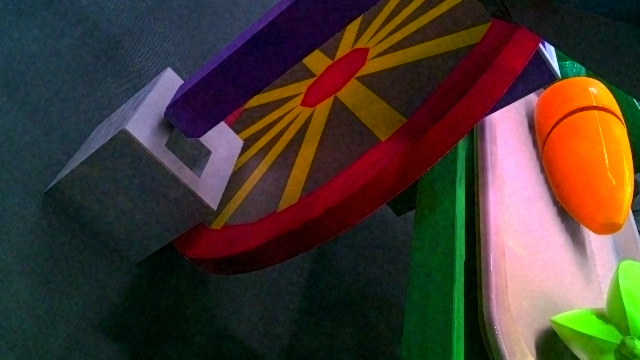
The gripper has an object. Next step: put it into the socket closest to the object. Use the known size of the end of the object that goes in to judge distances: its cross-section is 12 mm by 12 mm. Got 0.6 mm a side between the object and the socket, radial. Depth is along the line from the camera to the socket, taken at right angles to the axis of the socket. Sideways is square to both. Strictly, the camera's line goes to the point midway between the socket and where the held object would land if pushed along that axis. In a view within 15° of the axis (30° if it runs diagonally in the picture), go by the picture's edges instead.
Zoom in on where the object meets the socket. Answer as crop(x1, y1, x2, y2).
crop(110, 30, 310, 230)
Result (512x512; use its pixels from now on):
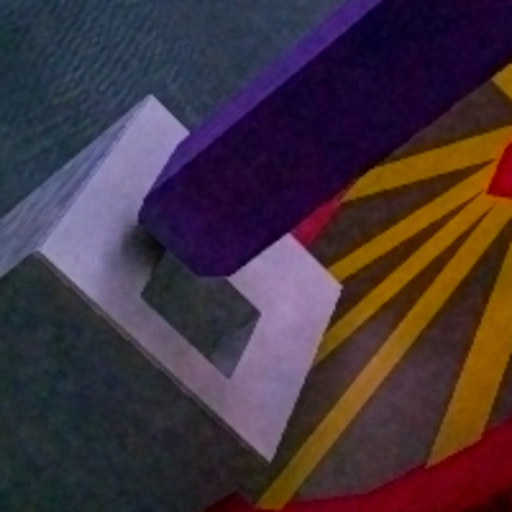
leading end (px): (180, 228)
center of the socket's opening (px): (203, 305)
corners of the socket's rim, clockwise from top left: (178, 231), (262, 313), (229, 380), (139, 296)
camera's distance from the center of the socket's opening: 17.1 cm
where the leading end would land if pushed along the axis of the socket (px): (162, 241)
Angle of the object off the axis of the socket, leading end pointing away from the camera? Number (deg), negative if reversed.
2
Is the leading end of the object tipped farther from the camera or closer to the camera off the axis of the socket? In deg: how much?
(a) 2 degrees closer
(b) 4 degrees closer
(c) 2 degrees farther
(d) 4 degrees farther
c
